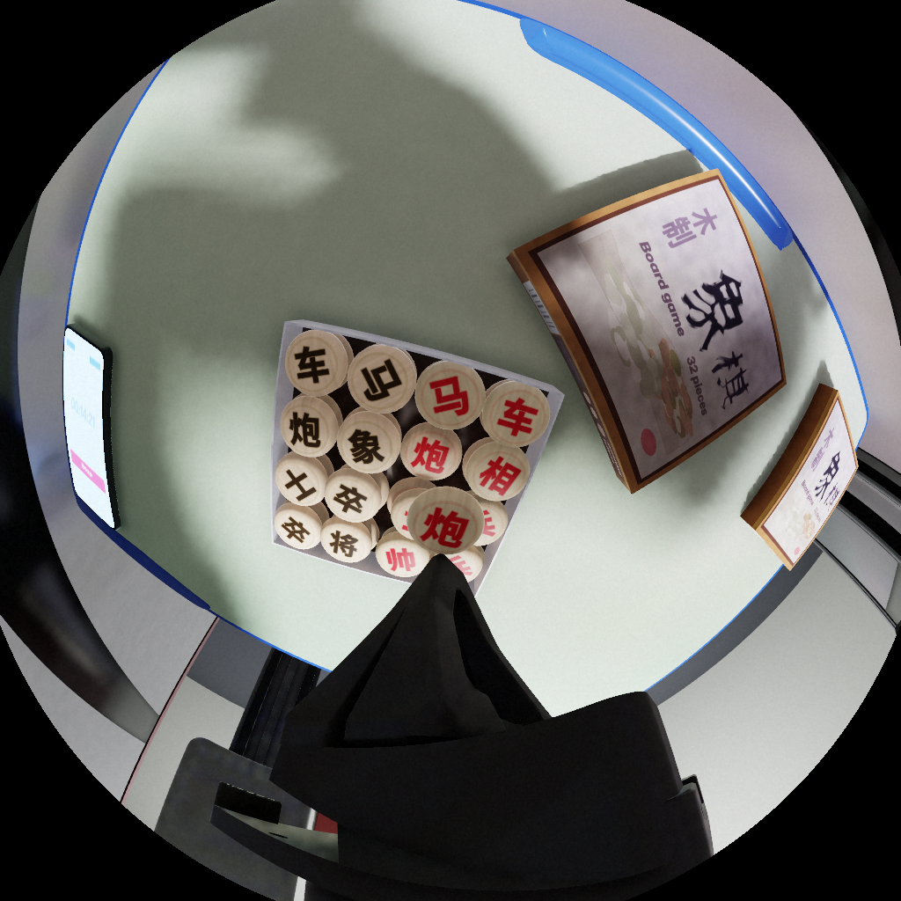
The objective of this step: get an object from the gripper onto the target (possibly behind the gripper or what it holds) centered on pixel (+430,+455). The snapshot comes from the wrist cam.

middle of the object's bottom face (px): (445, 515)
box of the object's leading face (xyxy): [410, 484, 481, 542]
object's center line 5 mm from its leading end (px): (445, 523)
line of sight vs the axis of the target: 24°
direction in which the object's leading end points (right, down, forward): [0.02, -0.39, 0.92]
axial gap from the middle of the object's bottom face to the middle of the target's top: 29.6 mm
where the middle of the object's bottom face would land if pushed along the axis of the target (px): (448, 476)
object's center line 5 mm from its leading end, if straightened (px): (445, 523)
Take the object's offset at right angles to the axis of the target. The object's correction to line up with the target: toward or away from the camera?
Toward
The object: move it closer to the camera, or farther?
Closer
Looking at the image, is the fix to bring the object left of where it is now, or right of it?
The fix is to bring it left.
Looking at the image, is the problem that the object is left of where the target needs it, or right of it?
It's right of it.
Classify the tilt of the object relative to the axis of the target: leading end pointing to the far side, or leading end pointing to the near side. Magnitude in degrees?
0°
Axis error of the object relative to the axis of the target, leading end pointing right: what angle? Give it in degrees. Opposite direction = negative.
0
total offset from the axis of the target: 12.3 mm
